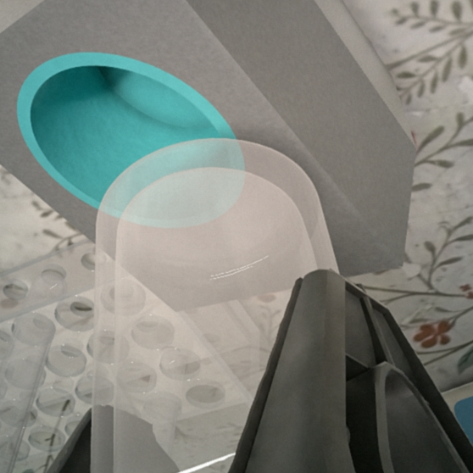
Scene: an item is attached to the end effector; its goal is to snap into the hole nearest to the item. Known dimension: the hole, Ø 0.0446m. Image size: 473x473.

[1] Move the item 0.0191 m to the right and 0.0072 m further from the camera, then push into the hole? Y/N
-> No. That move goes the wrong way. Tilt the item's rear end 19° to the left and 8° further from the camera, pivoting on its leading end. Shift the item 0.0191 m to the left and 0.0072 m further from the camera. Then push it straight in.
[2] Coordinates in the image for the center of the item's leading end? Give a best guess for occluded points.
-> (207, 207)
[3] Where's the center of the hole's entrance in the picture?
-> (129, 151)
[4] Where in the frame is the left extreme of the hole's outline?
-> (30, 108)
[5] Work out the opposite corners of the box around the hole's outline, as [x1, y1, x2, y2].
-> [30, 65, 230, 219]
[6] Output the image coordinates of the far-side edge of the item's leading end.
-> (181, 266)
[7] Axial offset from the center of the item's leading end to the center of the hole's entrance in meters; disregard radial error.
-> 0.0111 m
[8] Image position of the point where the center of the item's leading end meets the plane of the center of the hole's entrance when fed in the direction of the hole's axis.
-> (222, 167)
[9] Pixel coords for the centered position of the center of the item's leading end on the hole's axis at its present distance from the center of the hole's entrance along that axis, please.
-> (110, 189)
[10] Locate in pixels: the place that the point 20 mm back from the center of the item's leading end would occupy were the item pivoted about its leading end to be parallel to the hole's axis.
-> (176, 291)
